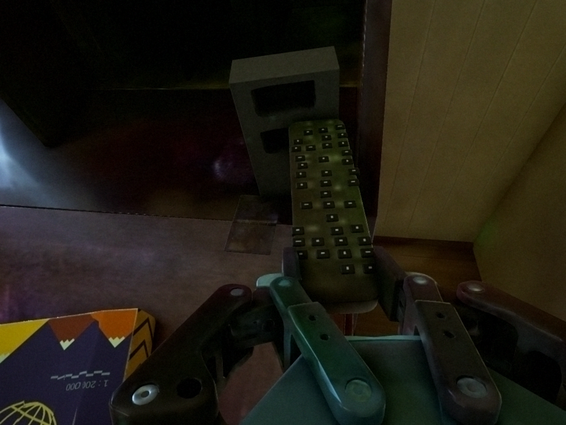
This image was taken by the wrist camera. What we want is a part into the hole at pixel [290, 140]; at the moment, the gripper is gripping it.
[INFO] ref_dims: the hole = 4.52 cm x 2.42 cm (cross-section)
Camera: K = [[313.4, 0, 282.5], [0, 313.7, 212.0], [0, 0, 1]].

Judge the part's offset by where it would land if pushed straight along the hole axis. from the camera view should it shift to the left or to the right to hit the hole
to the left

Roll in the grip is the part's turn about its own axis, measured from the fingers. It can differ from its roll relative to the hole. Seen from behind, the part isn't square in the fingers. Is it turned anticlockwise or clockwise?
anticlockwise

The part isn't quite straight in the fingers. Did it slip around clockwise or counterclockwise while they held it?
It slipped around counterclockwise, 7 degrees.

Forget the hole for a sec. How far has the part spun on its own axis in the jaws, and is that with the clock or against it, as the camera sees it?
7 degrees against the clock

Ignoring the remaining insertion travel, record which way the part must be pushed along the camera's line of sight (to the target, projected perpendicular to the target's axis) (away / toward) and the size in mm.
Away, 9.3 mm

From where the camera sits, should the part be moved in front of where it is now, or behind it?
behind
